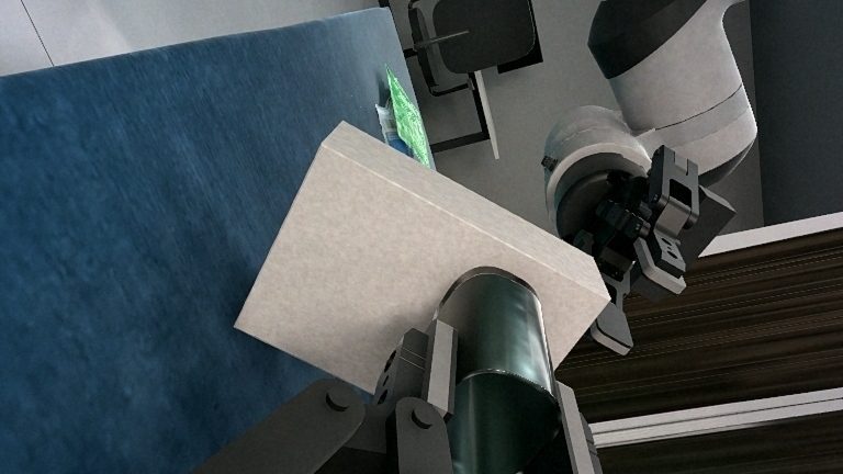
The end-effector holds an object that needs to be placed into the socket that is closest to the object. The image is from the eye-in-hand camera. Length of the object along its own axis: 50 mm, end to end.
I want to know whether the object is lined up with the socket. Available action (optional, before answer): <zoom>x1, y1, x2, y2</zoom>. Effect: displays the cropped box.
<zoom>340, 190, 610, 460</zoom>
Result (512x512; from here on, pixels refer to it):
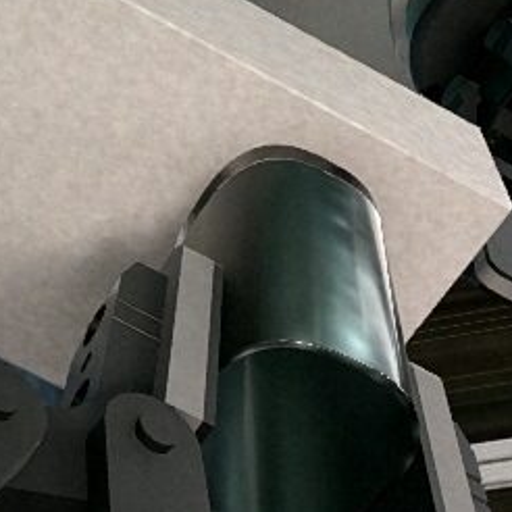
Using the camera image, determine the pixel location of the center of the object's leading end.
(276, 252)
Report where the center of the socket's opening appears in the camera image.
(274, 241)
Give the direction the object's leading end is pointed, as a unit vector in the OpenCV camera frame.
[0.09, -0.42, 0.90]
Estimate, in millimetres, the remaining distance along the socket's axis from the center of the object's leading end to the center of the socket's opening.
11.4 mm
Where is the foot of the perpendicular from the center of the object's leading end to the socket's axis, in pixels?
(275, 275)
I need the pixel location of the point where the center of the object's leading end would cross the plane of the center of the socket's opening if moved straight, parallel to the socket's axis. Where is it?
(275, 219)
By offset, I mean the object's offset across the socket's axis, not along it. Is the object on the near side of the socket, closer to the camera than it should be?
Yes
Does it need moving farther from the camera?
Yes.
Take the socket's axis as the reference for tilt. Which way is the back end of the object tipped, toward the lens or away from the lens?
Away from the lens
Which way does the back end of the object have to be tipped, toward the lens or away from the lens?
Toward the lens
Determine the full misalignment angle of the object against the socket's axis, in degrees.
1.6
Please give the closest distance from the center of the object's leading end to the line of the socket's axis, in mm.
4.7
